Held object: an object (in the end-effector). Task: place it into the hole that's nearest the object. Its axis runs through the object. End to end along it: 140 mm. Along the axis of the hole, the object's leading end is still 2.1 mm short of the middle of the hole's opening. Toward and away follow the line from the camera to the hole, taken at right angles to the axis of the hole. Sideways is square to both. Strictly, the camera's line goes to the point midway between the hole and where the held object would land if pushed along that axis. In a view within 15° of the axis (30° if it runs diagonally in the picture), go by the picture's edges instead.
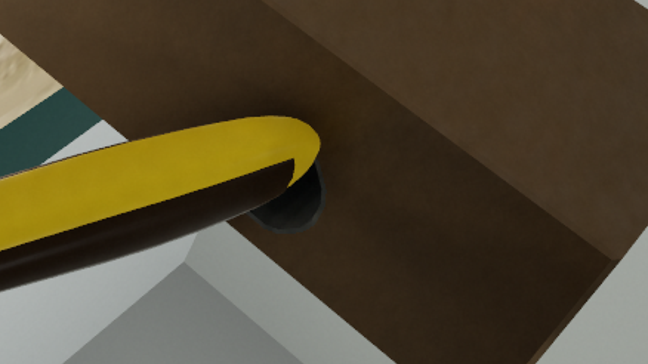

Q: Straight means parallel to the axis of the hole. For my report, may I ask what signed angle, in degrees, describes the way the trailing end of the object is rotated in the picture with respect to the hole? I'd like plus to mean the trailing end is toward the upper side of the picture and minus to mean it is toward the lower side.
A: +18°
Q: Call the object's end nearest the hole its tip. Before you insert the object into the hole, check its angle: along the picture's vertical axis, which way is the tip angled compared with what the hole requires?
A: Down
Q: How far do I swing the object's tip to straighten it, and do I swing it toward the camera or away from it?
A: 5°, away from the camera
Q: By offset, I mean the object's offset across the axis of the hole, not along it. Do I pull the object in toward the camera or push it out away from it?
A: Push it out away from the camera, 9.4 mm.
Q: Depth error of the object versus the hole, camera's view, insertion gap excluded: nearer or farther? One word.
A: nearer
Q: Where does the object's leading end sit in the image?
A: [310, 145]
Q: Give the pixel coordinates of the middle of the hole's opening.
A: [275, 180]
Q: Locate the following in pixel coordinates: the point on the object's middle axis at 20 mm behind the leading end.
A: [156, 189]
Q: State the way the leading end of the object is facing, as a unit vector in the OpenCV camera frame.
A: [0.84, -0.16, 0.51]
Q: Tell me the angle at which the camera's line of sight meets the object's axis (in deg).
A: 50
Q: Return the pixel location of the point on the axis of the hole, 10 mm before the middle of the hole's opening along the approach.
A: [223, 223]
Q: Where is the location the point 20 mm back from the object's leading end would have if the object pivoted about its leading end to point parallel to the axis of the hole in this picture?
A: [199, 237]
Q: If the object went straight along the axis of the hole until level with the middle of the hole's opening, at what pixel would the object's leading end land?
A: [320, 136]
